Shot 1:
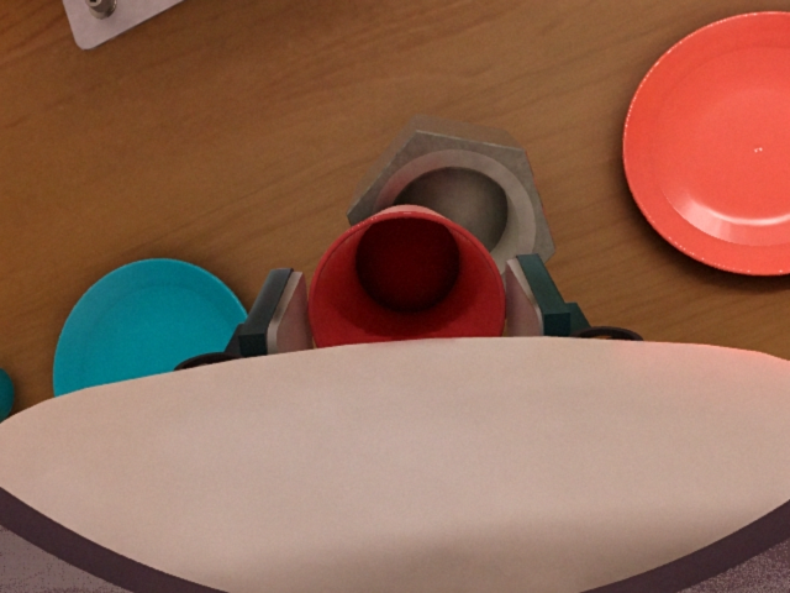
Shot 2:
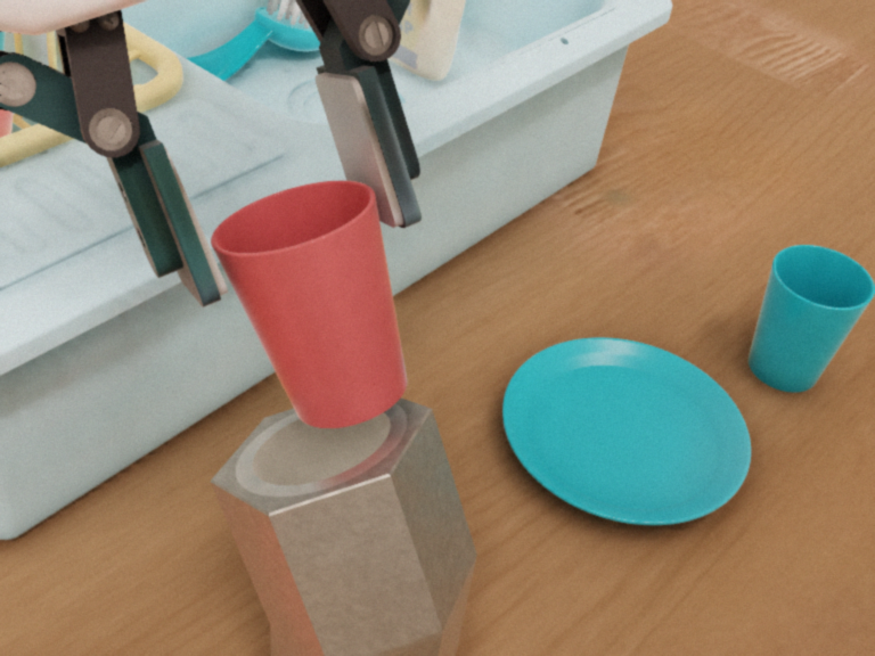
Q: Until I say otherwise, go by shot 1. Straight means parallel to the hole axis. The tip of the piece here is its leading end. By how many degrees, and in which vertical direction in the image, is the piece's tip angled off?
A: 5° down

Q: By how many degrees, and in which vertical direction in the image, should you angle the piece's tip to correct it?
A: 5° up

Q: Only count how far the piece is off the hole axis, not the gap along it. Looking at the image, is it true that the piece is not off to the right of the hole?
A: Yes

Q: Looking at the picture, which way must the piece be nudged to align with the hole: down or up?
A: Up

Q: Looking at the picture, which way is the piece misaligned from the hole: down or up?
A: Down
